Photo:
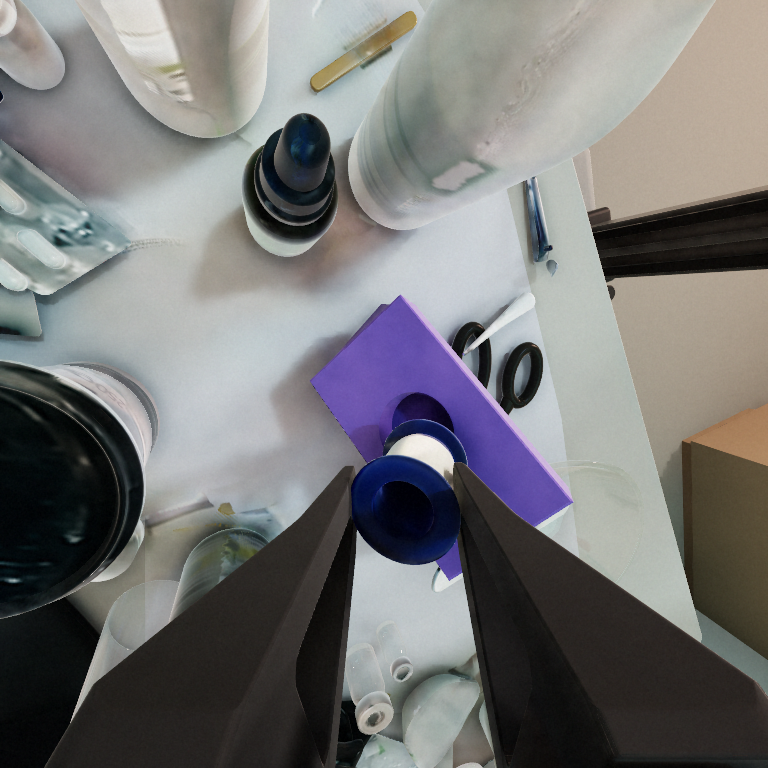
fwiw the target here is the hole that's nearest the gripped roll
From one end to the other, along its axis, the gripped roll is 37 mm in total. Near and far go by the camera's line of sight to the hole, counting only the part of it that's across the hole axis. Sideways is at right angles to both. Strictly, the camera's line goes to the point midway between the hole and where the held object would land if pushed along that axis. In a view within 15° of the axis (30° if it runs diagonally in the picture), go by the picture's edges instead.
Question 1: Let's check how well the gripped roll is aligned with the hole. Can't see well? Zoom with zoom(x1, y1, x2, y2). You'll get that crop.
zoom(340, 380, 570, 610)
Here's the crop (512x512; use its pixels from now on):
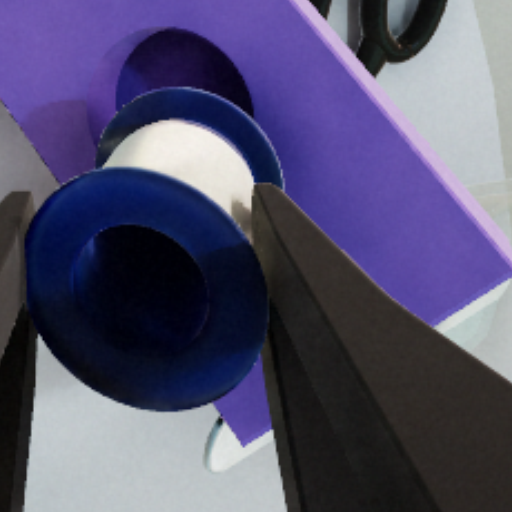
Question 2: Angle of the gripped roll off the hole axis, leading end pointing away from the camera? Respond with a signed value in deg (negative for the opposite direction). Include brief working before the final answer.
Leading end at (187, 180)
30 mm back along its center line: (147, 264)
If it were straight, that would be at (125, 222)
The difference has a component of 0.1 px towards the camera
At about 7.22 px/mm, that's 0.1 / 7.22 = 0.0 mm
Its back end leans asin(0.0 / 30) = 0° that way
Final answer: 0
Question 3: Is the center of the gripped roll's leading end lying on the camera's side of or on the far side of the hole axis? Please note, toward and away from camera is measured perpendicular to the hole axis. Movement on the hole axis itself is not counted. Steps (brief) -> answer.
Leading end at (187, 180), hole at (167, 115)
Gap along the axis ≈ 12.6 mm
Pushed straight in, it lands at (206, 167)
Its miss has a component of 11.0 px towards the camera
Scale that way ≈ 5.4 px/mm
Offset = 11.0 / 5.4 = 2.0 mm
Final answer: camera's side
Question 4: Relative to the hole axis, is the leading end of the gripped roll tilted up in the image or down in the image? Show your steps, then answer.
Leading end at (187, 180)
30 mm back along its center line: (147, 264)
If it were straight, that would be at (125, 222)
The difference has a component of 47.7 px down in the image
At about 8.11 px/mm, that's 47.7 / 8.11 = 5.9 mm
Its back end leans asin(5.9 / 30) = 11° that way, so its leading end points up in the image
Final answer: up
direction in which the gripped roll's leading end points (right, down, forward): [0.27, -0.16, 0.95]
